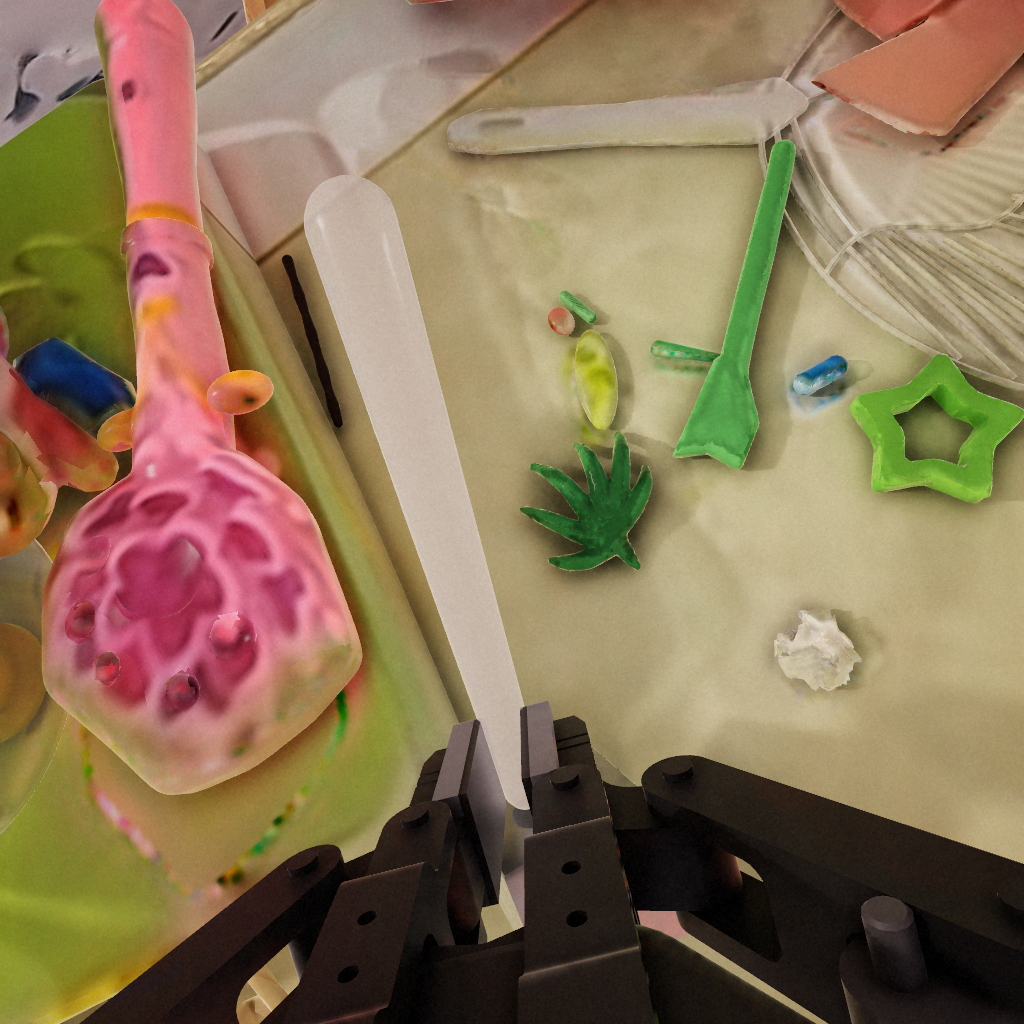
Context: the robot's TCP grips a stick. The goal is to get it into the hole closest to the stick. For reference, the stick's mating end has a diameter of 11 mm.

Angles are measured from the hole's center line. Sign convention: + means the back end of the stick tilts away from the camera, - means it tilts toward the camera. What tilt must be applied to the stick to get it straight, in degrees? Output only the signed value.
-2
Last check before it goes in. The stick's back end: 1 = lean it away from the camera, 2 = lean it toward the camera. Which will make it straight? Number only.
2
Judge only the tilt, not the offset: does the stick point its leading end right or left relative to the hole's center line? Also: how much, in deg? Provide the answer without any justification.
left, 4°
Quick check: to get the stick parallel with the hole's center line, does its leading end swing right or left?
right
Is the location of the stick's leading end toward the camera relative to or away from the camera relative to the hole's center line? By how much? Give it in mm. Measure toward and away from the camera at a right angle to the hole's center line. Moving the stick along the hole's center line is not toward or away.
toward, 0.5 mm
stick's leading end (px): (529, 804)
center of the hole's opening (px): (539, 807)
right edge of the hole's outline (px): (565, 796)
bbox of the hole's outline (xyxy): [512, 788, 566, 828]
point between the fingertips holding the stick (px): (512, 764)
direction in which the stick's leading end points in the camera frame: [0.28, 0.95, 0.15]
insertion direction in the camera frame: [0.33, 0.92, 0.20]
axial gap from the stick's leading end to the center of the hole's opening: 2.0 mm
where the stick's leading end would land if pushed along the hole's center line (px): (532, 811)
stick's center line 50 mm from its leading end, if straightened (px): (457, 616)
